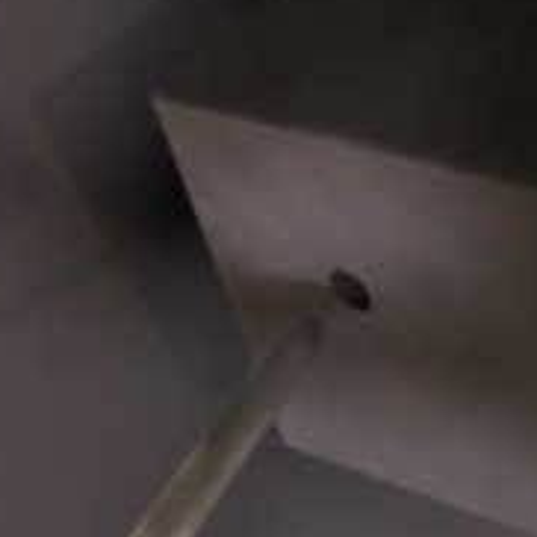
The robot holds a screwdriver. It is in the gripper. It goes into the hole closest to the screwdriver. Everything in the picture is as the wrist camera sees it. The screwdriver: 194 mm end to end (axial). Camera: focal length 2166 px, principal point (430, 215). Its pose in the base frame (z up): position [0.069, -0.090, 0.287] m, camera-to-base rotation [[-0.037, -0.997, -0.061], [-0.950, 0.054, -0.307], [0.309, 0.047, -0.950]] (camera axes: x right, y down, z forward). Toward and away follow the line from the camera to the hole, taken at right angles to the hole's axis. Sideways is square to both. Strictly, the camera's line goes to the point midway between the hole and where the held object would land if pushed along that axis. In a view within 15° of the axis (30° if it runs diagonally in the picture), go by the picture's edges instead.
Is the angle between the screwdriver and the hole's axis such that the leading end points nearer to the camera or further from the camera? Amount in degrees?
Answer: 28° further

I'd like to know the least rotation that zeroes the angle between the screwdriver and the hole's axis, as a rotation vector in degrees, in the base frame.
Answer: [-22, -17, 2]

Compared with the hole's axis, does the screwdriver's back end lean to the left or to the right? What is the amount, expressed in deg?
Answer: 5° right

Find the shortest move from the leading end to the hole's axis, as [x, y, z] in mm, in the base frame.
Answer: [-0.1, -0.1, 0.1]
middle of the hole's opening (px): (350, 290)
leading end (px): (310, 328)
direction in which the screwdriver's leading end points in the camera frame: [0.27, -0.40, 0.88]
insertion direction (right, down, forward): [0.58, -0.59, 0.56]
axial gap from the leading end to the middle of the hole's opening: 6.8 mm
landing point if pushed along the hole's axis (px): (349, 289)
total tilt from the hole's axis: 28°
